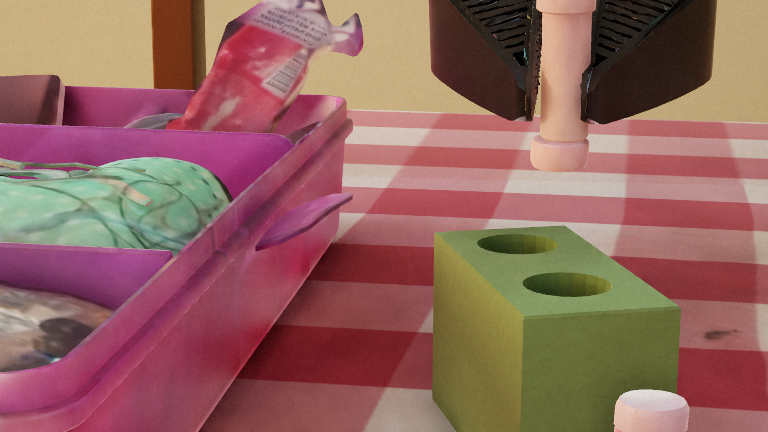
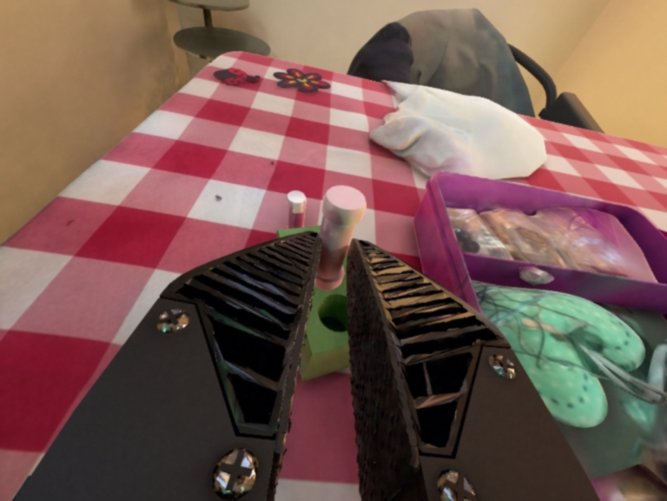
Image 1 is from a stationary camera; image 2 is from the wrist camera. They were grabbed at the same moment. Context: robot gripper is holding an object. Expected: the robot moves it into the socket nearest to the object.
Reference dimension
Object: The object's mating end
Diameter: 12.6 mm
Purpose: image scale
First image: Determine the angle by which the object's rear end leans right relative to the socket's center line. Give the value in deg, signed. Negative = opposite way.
0.2
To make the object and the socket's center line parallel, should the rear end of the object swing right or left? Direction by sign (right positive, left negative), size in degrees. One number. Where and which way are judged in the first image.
-0.2
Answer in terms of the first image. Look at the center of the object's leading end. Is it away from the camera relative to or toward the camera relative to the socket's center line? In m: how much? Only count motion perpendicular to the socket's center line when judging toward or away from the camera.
Toward, 0.0044 m
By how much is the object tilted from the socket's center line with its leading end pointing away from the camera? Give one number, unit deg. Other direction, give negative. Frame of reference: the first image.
3.4
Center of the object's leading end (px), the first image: (558, 165)
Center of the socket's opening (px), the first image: (517, 244)
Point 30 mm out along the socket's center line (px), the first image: (520, 111)
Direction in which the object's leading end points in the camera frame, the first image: [0.00, 0.96, 0.29]
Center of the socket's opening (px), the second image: (338, 312)
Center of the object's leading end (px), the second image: (326, 278)
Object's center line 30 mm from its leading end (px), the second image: (340, 221)
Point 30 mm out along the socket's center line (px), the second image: (354, 274)
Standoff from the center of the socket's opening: 0.0190 m
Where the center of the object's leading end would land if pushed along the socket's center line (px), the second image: (319, 301)
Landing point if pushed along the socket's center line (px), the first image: (556, 250)
